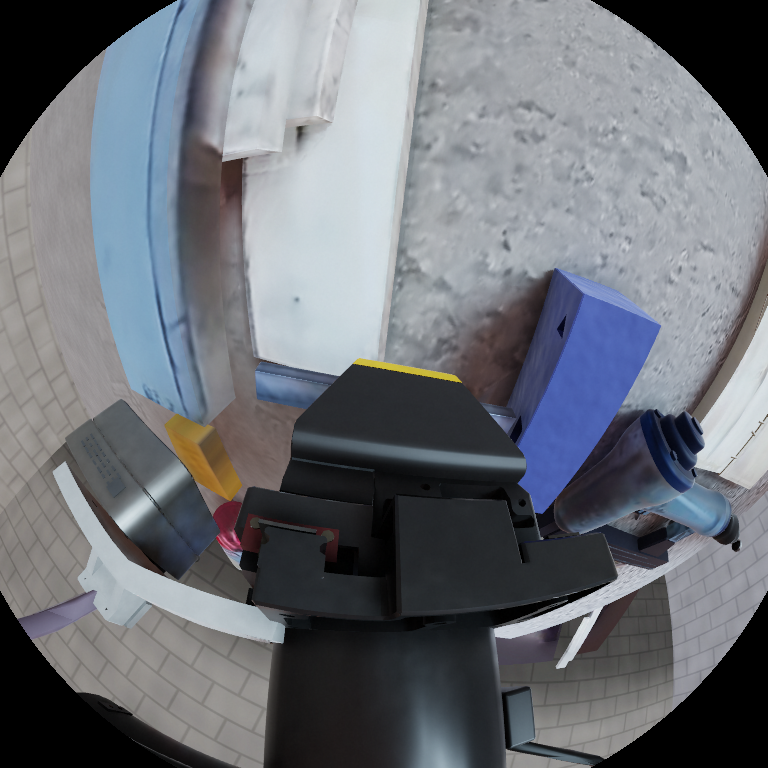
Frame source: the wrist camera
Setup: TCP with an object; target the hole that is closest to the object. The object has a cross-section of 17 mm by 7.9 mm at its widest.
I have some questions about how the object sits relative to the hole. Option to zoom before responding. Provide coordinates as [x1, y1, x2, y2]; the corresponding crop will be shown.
[440, 350, 560, 470]
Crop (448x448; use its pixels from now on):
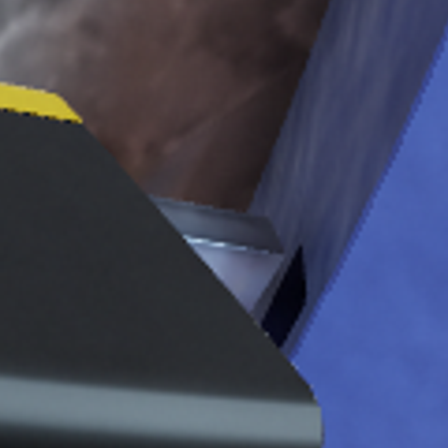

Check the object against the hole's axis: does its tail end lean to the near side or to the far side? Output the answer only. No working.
near side

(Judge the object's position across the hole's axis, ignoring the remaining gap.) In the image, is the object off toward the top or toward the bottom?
Top

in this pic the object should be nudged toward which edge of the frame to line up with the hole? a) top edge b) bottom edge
b

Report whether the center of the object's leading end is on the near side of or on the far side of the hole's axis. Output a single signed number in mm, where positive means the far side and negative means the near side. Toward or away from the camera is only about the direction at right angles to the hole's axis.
4

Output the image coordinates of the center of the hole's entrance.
[275, 326]

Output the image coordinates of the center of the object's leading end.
[252, 280]

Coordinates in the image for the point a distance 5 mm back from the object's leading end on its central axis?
[221, 275]

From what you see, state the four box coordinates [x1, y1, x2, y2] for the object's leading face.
[218, 215, 289, 344]

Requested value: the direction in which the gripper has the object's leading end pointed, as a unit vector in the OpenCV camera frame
[0.98, 0.18, 0.11]

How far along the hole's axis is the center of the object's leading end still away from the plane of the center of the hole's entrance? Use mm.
4 mm

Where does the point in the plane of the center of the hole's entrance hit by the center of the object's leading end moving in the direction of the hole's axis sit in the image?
[277, 287]
